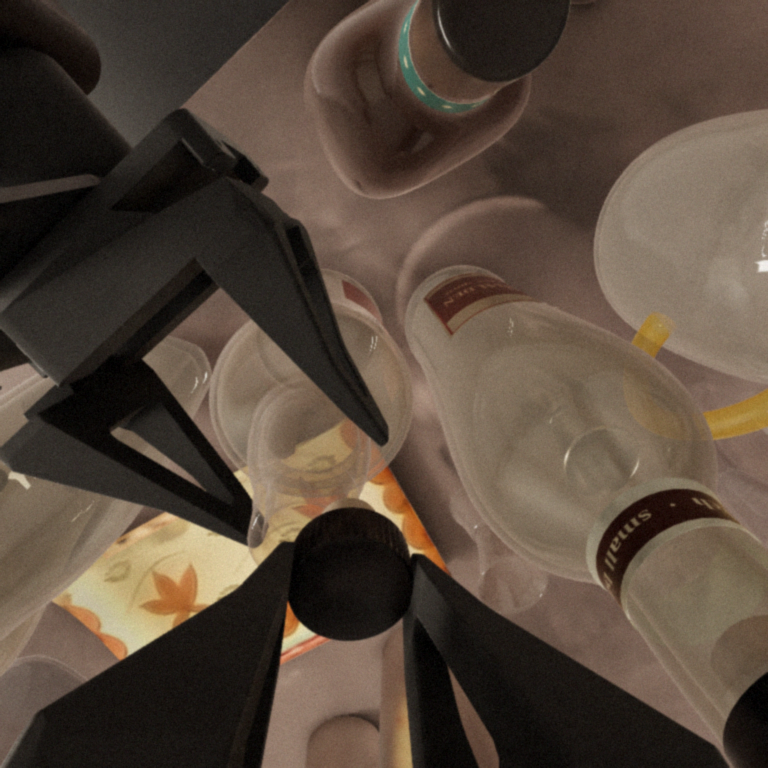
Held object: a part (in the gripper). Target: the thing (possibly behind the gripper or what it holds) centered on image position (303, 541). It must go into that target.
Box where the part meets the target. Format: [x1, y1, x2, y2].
[210, 330, 530, 650]
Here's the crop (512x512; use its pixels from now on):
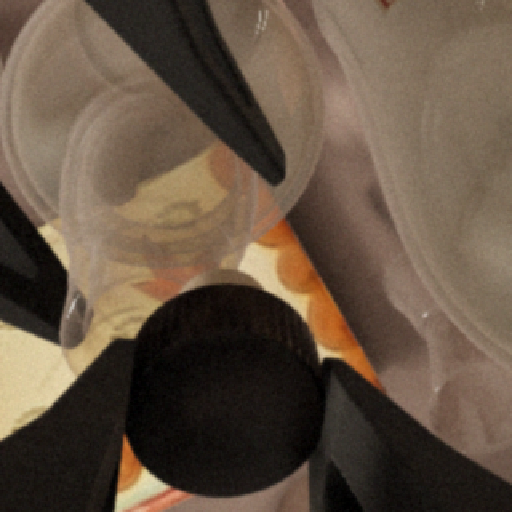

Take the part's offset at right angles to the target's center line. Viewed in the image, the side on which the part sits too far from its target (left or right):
Right

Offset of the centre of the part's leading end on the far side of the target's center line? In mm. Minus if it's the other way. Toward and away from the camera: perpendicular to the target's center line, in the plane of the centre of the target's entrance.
-8

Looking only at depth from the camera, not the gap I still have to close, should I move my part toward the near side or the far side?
Toward the far side.

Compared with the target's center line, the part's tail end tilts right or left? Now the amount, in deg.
Left, 1°

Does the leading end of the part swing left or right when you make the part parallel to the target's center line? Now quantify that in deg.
Left, 1°
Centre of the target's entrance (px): (149, 338)
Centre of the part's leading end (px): (222, 306)
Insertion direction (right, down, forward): [-0.09, -0.35, 0.93]
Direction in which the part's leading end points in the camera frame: [-0.08, -0.34, 0.94]
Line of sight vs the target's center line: 36°
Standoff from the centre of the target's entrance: 3 mm
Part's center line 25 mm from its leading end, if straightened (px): (228, 409)
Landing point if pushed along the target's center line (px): (221, 295)
